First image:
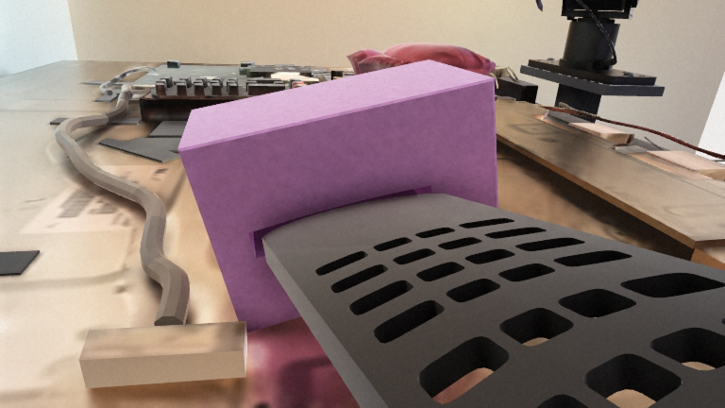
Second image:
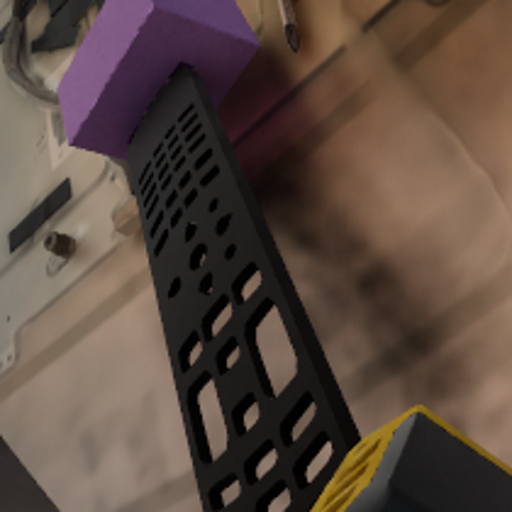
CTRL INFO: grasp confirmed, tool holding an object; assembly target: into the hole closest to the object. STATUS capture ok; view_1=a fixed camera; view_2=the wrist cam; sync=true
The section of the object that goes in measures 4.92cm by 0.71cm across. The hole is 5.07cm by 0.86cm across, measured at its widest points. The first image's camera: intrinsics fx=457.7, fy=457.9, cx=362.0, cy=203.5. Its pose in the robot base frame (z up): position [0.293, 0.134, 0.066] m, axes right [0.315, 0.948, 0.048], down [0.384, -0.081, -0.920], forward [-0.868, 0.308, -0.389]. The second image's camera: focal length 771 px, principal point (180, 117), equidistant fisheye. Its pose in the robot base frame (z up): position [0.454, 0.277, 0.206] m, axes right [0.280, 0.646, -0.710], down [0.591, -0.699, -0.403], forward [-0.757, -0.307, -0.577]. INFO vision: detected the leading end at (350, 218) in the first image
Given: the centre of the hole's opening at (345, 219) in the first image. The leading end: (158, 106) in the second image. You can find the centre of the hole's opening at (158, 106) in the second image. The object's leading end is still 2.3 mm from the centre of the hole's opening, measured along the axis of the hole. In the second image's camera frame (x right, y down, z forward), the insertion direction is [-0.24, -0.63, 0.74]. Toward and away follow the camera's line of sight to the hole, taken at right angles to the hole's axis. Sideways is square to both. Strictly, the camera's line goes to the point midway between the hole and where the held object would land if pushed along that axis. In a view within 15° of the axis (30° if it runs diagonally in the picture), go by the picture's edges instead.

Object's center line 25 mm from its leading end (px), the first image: (391, 241)
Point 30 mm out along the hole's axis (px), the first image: (376, 278)
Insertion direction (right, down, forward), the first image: [-0.26, -0.39, 0.89]
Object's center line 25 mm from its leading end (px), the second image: (166, 132)
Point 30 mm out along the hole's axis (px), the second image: (174, 150)
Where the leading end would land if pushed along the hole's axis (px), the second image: (157, 103)
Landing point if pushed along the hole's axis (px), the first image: (348, 215)
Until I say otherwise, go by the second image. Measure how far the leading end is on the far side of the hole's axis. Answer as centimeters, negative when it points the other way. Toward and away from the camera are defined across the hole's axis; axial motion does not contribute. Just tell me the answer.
-0.2
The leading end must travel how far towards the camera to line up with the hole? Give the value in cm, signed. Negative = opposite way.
-0.2
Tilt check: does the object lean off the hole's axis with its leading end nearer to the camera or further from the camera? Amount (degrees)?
14.4° further
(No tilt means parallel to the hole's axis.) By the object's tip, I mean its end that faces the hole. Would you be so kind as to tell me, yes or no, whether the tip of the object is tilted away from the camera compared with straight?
Yes
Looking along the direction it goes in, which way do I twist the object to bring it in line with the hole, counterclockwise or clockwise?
Twist it 5.0° counterclockwise.
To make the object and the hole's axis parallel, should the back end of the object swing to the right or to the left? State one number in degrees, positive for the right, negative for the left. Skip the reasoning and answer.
0.9
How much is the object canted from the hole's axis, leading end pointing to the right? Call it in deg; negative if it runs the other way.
0.9
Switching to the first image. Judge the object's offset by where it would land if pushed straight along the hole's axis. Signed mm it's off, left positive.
-1 mm
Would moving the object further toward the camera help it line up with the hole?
No
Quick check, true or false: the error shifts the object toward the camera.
True
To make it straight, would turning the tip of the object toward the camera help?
Yes
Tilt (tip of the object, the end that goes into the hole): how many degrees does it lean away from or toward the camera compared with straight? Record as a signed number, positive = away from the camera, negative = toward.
7.9°
